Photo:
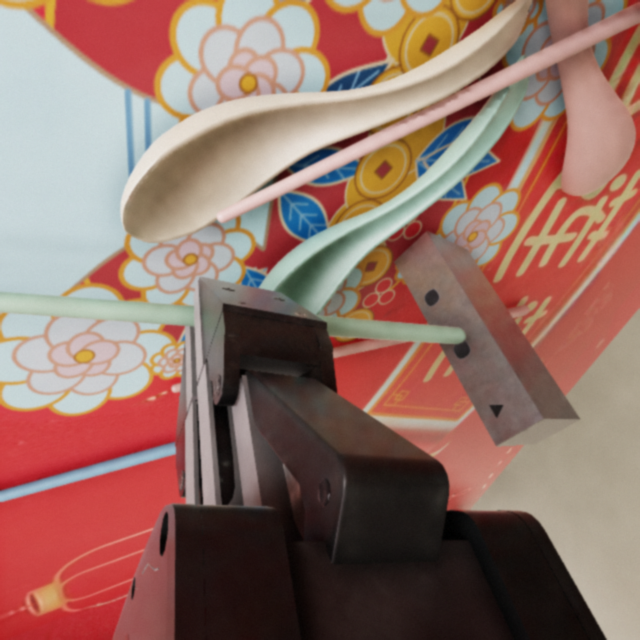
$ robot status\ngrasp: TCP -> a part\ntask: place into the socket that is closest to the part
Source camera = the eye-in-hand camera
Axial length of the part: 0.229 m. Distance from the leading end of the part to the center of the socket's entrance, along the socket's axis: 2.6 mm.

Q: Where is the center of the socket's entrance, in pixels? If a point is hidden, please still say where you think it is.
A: [461, 349]
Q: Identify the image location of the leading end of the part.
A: [462, 336]
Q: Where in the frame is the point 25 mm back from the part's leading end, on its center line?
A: [414, 332]
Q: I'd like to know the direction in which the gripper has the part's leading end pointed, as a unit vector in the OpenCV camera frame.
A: [0.86, 0.07, 0.50]
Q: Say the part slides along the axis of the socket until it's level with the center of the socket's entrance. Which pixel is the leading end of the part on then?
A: [465, 336]
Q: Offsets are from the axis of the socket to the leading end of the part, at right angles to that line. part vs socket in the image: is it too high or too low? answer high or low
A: high
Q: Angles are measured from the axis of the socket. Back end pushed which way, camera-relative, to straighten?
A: Toward the camera.
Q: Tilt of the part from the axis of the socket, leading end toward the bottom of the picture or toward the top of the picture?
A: Up
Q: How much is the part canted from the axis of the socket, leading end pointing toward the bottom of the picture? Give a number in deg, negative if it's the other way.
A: -6.0
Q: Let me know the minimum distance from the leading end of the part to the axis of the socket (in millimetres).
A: 5
